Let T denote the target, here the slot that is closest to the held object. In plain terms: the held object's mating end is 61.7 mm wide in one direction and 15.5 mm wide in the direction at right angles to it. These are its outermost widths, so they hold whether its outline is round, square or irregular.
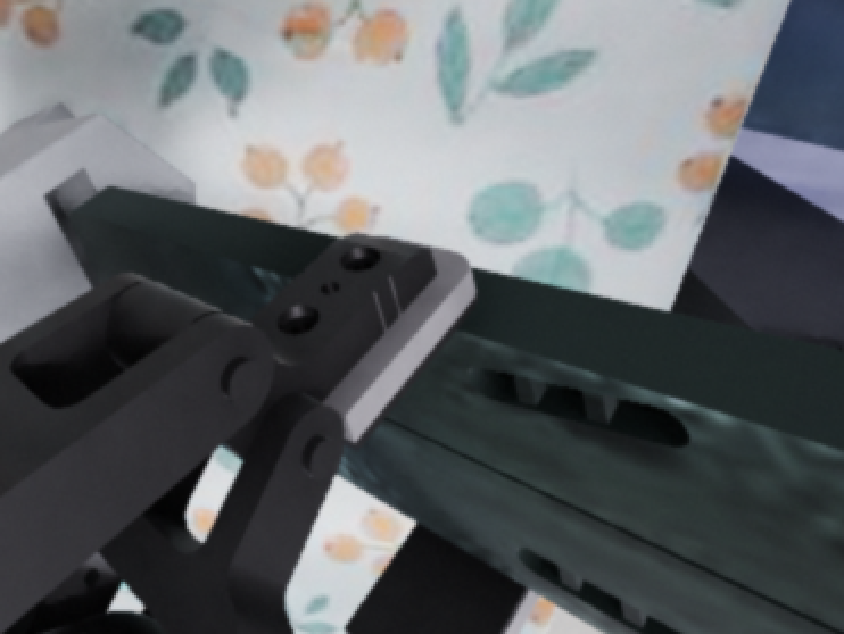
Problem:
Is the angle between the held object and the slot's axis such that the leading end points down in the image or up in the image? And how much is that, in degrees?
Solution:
up, 9°
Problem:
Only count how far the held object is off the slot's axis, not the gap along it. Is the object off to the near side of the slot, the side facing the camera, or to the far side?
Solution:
far
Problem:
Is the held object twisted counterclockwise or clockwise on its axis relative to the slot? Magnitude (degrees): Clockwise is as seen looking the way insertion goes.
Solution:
0°
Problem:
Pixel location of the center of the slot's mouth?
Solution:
(106, 261)
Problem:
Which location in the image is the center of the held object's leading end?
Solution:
(117, 270)
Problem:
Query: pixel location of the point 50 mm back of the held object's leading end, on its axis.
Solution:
(215, 311)
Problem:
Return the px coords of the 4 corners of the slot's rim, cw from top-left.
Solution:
(43, 195), (84, 166), (161, 319), (127, 354)
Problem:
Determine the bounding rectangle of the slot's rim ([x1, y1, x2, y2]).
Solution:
[43, 166, 161, 354]
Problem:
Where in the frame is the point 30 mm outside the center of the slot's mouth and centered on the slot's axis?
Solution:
(162, 266)
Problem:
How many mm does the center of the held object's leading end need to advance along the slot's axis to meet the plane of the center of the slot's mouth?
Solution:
4.4 mm
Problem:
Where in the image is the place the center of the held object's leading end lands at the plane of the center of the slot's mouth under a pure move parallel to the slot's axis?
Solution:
(109, 269)
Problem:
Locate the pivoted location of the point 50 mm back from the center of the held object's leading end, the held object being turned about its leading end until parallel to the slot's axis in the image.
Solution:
(224, 282)
